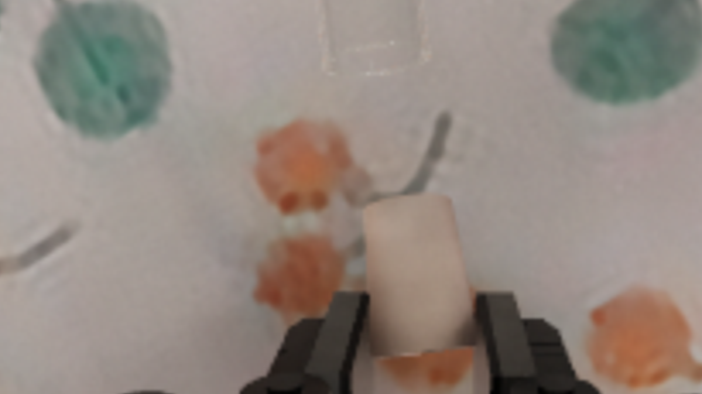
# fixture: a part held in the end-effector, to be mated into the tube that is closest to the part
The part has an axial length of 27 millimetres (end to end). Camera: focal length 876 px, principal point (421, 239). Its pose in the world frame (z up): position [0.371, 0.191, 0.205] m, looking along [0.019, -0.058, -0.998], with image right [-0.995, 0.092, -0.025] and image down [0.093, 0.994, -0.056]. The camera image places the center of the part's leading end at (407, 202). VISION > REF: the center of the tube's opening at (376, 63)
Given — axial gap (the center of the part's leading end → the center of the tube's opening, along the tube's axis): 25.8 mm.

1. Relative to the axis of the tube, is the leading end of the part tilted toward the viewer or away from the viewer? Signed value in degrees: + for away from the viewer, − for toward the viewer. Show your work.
If it were straight, the part would be seen about 84° from end-on
It's seen about 79° from end-on
Its rear end leans 84 - 79 = 5° toward the viewer, so its leading end points away from the viewer
So: 5
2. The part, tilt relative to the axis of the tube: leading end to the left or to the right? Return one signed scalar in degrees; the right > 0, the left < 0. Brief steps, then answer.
Leading end at (407, 202)
20 mm back along its center line: (420, 313)
If it were straight, that would be at (420, 313)
The difference has a component of 0.1 px to the left
At about 5.63 px/mm, that's 0.1 / 5.63 = 0.0 mm
Its rear end leans asin(0.0 / 20) = 0° that way
So: 0
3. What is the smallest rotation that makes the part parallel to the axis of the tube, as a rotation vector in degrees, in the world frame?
[-5, 0, 0]
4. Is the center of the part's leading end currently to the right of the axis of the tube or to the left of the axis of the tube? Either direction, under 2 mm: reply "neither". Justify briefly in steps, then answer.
Leading end at (407, 202), tube at (376, 63)
Gap along the axis ≈ 25.8 mm
Pushed straight in, it lands at (390, 62)
Its miss has a component of 14.0 px to the right
Scale that way ≈ 5.51 px/mm
Offset = 14.0 / 5.51 = 2.5 mm
So: right
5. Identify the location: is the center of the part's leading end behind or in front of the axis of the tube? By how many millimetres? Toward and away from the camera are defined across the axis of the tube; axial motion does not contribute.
Hard to tell from this view: probably between 1.0 mm in front and 9.0 mm behind. A closer look or another angle would help.
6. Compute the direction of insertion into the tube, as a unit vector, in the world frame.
[0.03, -1.00, 0.00]
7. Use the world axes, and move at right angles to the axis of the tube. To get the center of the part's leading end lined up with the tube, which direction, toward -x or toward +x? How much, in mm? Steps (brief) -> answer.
Move to the right ≈ -2.5 mm, along [-1.00, -0.03, -0.04]
Move away from the viewer ≈ -0.3 mm, along [0.04, 0.00, -1.00]
x: -2.5 × -1.0 + -0.3 × 0.04 = 2.5 mm
So: 2.5 mm +x
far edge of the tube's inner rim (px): (378, 75)
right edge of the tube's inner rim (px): (424, 57)
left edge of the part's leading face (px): (363, 207)
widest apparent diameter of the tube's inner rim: 94 px
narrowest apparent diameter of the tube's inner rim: 25 px
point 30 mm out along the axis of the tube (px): (396, 227)
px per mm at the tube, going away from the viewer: 1.5
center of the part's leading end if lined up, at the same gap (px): (393, 204)
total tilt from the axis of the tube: 5°
